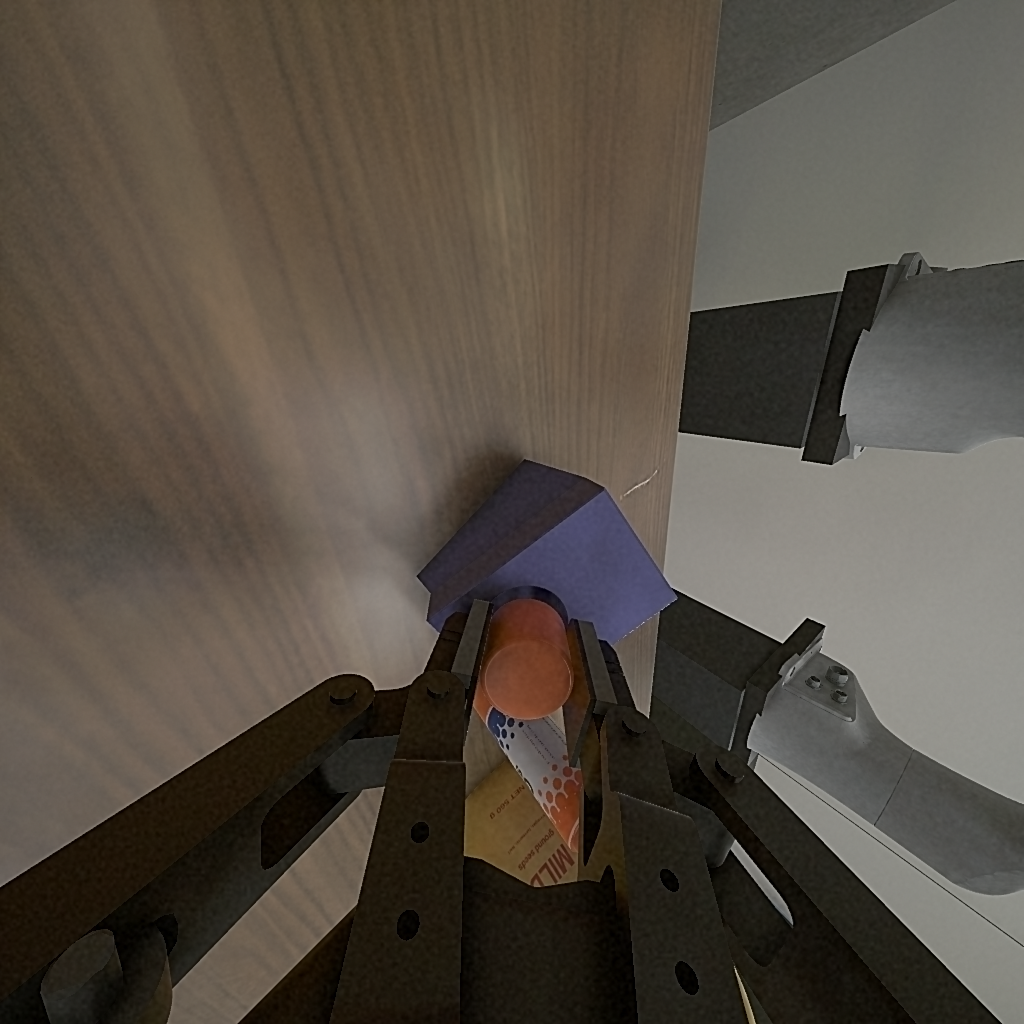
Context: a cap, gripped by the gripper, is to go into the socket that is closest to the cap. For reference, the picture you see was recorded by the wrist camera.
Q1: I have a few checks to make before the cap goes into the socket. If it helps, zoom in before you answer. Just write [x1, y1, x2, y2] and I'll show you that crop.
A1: [450, 570, 620, 740]
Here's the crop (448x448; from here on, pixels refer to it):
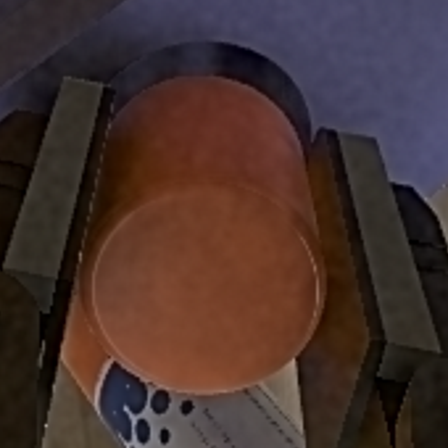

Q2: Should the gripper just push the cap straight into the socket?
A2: No. Swing the cap's tail end 8.8° right and 6.0° away from the camera, pivoting on its leading end. Then slide it straight in.
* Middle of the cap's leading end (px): [200, 170]
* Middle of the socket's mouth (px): [196, 149]
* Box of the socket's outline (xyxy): [77, 41, 311, 251]
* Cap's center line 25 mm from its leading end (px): [201, 295]
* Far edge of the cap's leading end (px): [226, 259]
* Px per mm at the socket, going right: 7.3
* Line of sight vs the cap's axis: 30.6°
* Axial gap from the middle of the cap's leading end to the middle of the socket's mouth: 4.2 mm
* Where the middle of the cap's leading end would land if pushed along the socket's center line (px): [195, 152]
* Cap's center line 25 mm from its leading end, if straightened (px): [241, 305]
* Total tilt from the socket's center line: 10.6°
